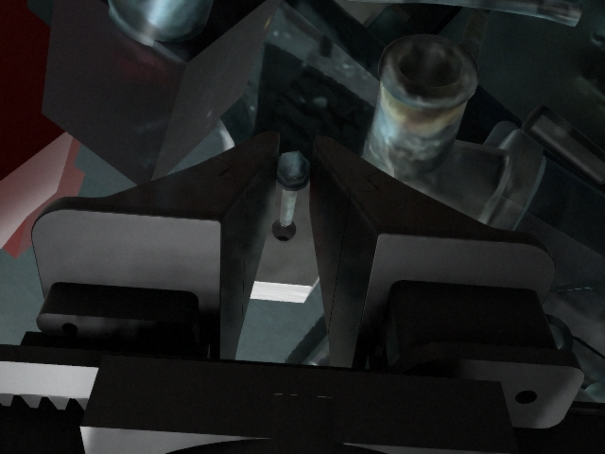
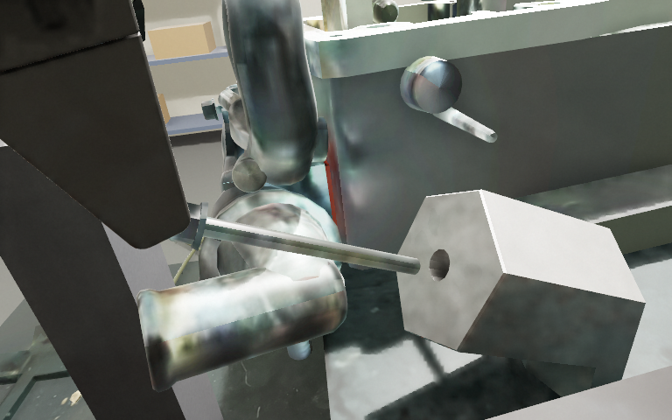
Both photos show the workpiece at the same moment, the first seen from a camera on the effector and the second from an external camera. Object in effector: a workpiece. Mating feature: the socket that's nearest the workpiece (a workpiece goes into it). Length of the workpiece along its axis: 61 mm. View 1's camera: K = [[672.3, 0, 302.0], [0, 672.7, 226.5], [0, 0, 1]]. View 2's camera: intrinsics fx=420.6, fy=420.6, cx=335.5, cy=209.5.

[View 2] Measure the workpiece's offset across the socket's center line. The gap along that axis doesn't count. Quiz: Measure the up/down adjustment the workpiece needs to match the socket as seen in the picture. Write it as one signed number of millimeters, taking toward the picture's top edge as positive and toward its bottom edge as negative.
+1.7 mm

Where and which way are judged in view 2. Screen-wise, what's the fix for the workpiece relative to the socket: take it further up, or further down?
Take it further up on the screen.

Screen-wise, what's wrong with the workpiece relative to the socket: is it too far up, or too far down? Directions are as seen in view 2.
It's too far down on the screen.
